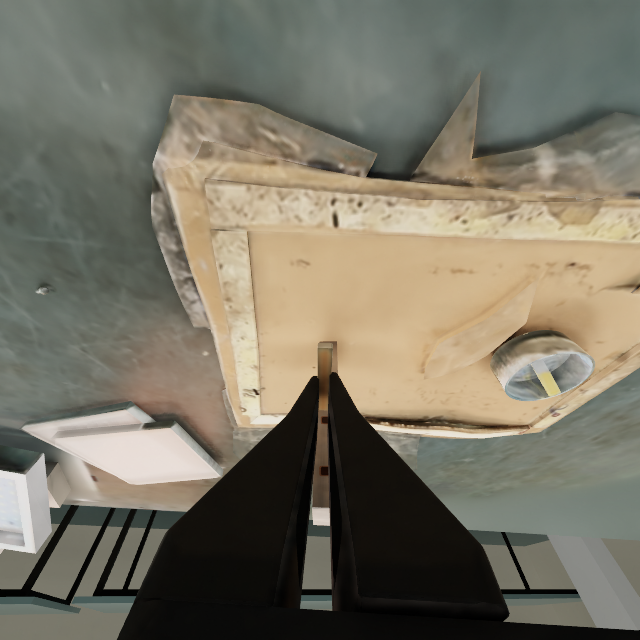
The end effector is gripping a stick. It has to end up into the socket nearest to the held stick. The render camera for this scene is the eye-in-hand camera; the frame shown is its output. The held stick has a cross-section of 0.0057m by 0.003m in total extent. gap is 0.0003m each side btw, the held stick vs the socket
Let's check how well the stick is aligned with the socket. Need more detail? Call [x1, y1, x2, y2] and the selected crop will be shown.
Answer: [280, 360, 380, 460]
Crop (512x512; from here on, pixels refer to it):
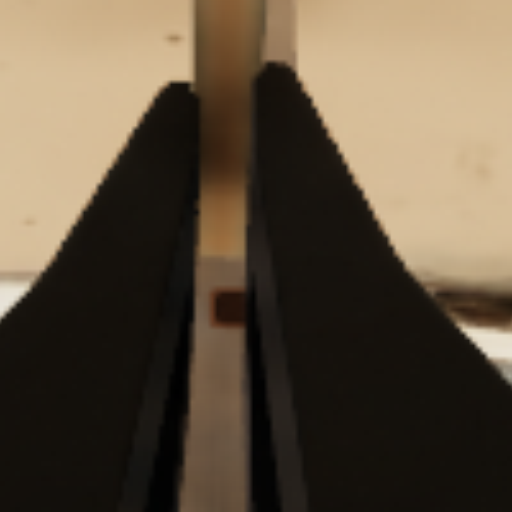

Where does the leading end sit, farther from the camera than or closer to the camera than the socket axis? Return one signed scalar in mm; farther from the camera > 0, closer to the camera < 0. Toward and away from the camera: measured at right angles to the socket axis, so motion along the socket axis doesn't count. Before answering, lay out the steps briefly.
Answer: Leading end at [221, 245], socket at [245, 308]
Gap along the axis ≈ 19.6 mm
Pushed straight in, it lands at [220, 350]
Its miss has a component of 42.5 px closer to the camera
Scale that way ≈ 9.12 px/mm
Offset = 42.5 / 9.12 = 4.7 mm
Final answer: -4.7

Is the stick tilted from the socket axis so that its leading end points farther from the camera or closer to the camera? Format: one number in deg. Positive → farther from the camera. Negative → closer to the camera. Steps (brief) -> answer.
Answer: If it were straight, the stick would be seen about 31° from end-on
It's seen about 30° from end-on
Its rear end leans 31 - 30 = 1° closer to the camera, so its leading end points farther from the camera
Final answer: 1

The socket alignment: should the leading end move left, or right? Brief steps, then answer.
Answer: Leading end at [221, 245], socket at [245, 308]
Gap along the axis ≈ 19.6 mm
Pushed straight in, it lands at [220, 350]
Its miss has a component of 23.9 px left
Scale that way ≈ 9.61 px/mm
Offset = 23.9 / 9.61 = 2.5 mm
Final answer: right
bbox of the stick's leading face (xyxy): [190, 230, 252, 261]
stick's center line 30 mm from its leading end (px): [228, 44]
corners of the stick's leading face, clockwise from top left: [191, 230], [252, 232], [252, 261], [190, 259]
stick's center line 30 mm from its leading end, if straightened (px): [224, 37]
